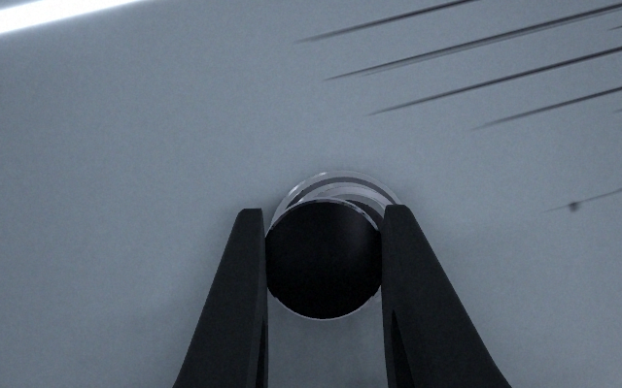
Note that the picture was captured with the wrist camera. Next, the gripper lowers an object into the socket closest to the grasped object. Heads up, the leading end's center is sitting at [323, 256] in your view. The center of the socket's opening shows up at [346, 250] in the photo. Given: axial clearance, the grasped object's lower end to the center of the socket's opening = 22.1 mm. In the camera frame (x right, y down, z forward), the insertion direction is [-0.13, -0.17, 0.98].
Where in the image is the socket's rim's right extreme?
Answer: [402, 248]

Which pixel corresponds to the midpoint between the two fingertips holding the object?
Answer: [323, 226]

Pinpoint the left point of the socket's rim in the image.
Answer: [289, 252]

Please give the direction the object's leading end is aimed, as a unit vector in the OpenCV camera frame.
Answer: [-0.02, -0.18, 0.98]

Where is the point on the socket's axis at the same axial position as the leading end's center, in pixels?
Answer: [371, 282]

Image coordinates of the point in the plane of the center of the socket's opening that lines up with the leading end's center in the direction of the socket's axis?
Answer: [305, 227]

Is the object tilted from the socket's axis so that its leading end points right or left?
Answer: right

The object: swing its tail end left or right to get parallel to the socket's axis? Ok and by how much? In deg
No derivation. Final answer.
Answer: 6 degrees right

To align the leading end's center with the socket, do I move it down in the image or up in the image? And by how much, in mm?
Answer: 5 mm down

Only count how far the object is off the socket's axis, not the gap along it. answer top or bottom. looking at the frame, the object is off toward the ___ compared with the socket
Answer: top
